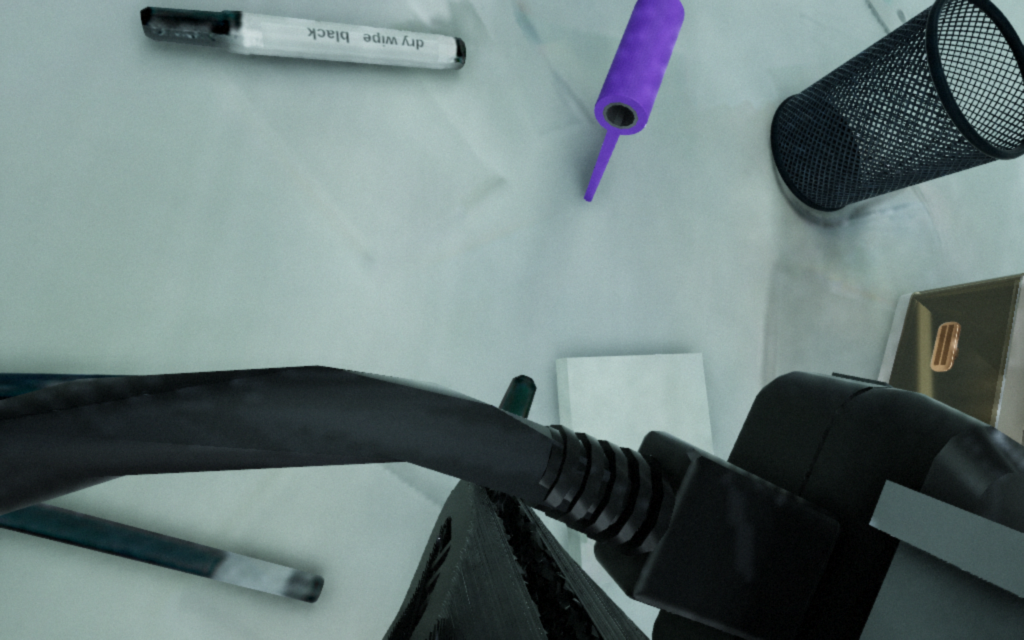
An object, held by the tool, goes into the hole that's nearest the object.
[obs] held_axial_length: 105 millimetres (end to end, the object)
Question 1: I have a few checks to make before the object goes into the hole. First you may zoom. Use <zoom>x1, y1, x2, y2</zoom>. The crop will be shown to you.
<zoom>340, 80, 810, 550</zoom>
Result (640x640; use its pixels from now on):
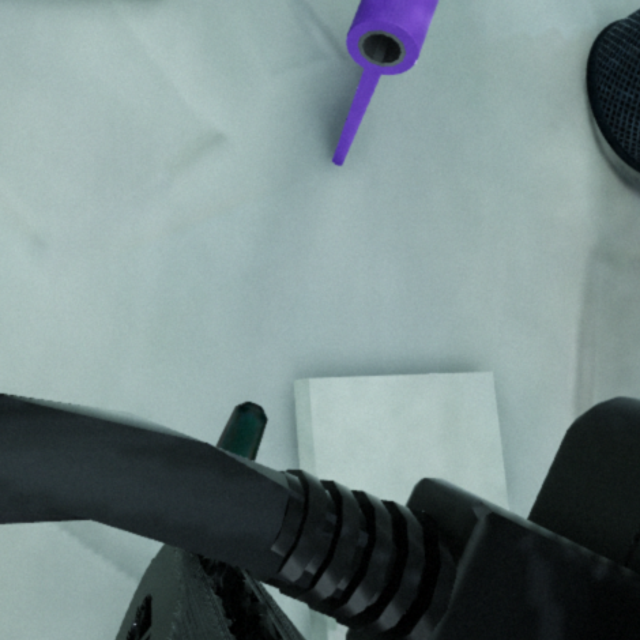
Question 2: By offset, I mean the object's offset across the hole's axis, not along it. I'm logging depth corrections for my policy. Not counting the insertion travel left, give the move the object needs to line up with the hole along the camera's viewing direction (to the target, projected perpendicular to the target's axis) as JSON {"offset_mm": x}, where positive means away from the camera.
{"offset_mm": 6.1}
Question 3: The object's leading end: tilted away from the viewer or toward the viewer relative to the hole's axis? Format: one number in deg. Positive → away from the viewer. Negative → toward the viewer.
1
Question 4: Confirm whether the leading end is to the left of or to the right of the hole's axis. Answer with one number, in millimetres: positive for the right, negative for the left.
1.7
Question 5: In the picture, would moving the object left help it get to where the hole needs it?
Yes
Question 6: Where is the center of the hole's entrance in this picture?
(381, 49)
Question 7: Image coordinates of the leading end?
(254, 405)
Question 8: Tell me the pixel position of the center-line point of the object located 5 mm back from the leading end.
(246, 425)
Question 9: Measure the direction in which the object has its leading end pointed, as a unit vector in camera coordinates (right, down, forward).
[0.36, -0.88, 0.30]
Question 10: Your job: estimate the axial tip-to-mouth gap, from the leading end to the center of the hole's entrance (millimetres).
110.4 mm
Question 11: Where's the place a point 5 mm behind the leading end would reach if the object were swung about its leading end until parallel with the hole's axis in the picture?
(246, 425)
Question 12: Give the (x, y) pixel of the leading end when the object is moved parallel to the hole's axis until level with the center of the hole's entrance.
(392, 36)
